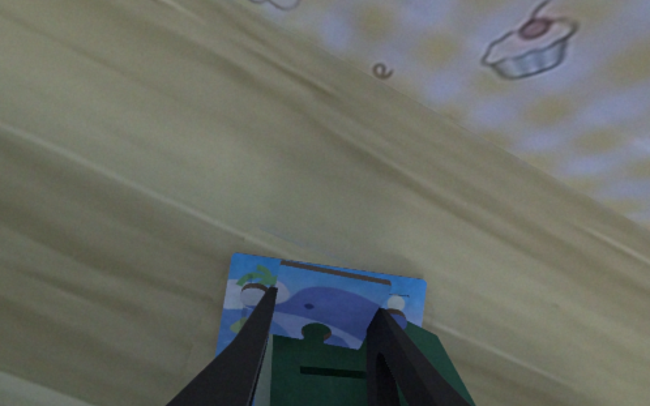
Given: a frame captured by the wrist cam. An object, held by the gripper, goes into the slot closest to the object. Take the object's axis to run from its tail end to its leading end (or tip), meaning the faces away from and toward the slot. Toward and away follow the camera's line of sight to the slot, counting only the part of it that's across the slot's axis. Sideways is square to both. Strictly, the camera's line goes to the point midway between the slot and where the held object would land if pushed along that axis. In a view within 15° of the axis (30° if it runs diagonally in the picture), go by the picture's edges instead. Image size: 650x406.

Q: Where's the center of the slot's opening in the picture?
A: (373, 375)
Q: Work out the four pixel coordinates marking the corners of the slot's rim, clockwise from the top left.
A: (299, 365), (439, 377), (443, 385), (300, 373)
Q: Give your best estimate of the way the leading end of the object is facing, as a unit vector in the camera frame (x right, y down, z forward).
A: [-0.18, 0.81, 0.55]
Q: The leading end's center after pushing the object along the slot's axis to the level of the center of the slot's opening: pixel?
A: (307, 354)
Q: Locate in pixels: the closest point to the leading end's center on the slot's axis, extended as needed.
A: (382, 360)
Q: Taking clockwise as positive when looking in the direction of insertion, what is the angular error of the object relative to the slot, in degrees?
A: 6.2°
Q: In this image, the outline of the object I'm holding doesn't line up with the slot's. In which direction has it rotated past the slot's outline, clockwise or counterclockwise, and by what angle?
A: Clockwise, 6.2°.
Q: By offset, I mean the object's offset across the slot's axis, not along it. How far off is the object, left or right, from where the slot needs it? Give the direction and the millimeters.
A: 29 mm left
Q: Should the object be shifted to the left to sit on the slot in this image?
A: No
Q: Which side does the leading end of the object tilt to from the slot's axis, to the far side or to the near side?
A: Far side
